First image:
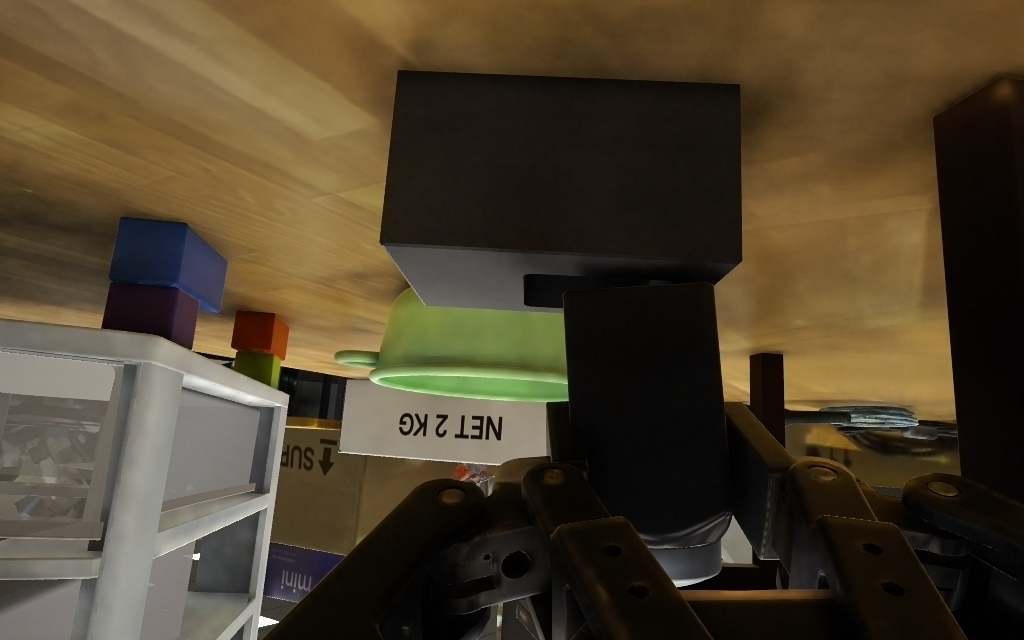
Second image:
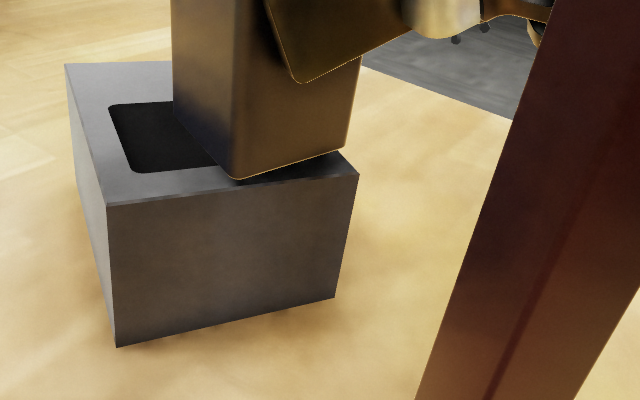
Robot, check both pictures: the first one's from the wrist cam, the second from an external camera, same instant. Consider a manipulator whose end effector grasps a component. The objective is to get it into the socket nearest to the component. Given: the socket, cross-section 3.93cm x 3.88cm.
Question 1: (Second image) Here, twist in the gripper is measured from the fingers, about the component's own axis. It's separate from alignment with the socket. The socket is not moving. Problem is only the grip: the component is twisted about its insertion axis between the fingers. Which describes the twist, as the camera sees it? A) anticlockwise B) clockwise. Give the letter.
A
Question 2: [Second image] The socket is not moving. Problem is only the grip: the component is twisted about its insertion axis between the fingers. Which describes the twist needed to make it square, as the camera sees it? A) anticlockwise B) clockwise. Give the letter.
B
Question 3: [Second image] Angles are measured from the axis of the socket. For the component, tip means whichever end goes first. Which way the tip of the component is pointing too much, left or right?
It points too much to the right.
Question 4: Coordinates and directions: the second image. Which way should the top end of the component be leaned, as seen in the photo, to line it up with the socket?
Right
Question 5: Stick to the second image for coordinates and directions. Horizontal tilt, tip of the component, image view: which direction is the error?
Right
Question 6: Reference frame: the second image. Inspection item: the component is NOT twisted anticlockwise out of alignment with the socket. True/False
False
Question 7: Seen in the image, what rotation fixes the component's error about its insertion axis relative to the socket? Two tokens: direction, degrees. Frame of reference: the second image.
clockwise 11
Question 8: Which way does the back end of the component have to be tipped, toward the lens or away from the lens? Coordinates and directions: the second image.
Away from the lens
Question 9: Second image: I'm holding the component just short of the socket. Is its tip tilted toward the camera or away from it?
Away from the camera.
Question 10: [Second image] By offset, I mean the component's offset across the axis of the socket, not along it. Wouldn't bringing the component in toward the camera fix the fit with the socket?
No
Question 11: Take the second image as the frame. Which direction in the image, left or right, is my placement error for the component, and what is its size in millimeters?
Right, 18.3 mm
